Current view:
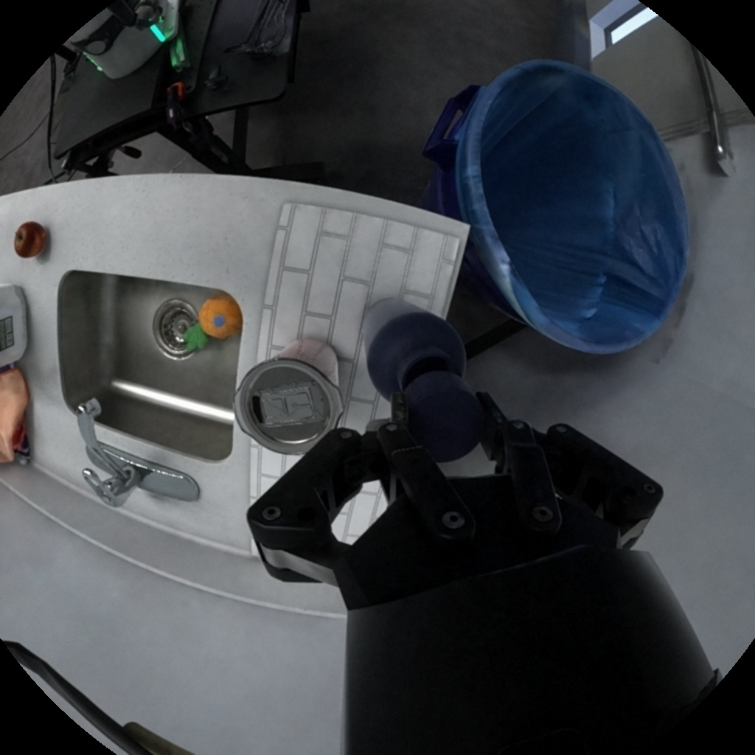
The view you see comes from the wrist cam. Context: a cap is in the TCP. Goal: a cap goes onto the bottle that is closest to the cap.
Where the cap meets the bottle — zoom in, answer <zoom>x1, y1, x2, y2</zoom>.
<zoom>350, 340, 500, 490</zoom>
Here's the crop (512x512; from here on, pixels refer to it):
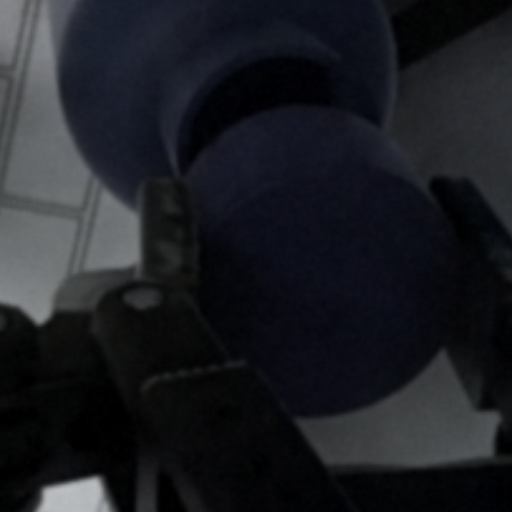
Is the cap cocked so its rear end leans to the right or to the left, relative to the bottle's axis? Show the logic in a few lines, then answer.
Leading end at (297, 223)
20 mm back along its center line: (317, 278)
If it were straight, that would be at (329, 275)
The difference has a component of 11.6 px to the left
At about 6.4 px/mm, that's 11.6 / 6.4 = 1.8 mm
Its rear end leans asin(1.8 / 20) = 5° that way, so its leading end points to the right
Final answer: Left
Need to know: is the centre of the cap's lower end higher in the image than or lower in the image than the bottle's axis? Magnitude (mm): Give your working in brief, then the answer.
Leading end at (297, 223), bottle at (281, 148)
Gap along the axis ≈ 9.0 mm
Pushed straight on, it lands at (284, 203)
Its miss has a component of 55.5 px toward the bottom of the picture
Scale that way ≈ 5.42 px/mm
Offset = 55.5 / 5.42 = 10.2 mm
Final answer: Lower, 10.2 mm
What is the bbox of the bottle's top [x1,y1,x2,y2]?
[174, 44, 383, 244]
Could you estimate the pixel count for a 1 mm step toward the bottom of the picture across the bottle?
5.5
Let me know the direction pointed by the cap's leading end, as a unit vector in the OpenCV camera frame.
[0.02, -0.33, 0.94]
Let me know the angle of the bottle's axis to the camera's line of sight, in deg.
24°
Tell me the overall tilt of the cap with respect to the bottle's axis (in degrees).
5°
